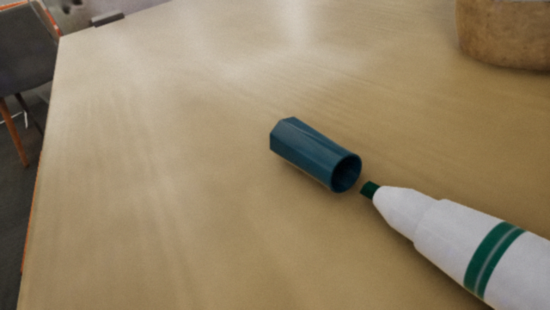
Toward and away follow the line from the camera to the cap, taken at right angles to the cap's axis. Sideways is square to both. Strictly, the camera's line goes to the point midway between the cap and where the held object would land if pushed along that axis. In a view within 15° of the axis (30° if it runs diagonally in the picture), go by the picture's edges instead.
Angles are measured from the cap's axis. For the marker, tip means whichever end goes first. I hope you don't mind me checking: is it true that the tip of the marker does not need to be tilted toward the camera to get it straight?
No
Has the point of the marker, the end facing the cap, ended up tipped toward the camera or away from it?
Away from it
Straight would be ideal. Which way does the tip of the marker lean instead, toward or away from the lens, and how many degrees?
Away from the lens, 2°
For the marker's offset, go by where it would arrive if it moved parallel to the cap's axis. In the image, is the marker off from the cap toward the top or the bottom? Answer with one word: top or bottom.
bottom
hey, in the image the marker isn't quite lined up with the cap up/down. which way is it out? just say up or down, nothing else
down
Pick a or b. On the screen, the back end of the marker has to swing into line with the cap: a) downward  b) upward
a
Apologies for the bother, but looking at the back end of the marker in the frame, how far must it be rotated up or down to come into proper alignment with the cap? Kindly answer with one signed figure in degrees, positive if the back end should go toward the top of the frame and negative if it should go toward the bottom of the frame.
-2°
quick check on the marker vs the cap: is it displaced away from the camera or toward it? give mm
away from the camera, 1.9 mm
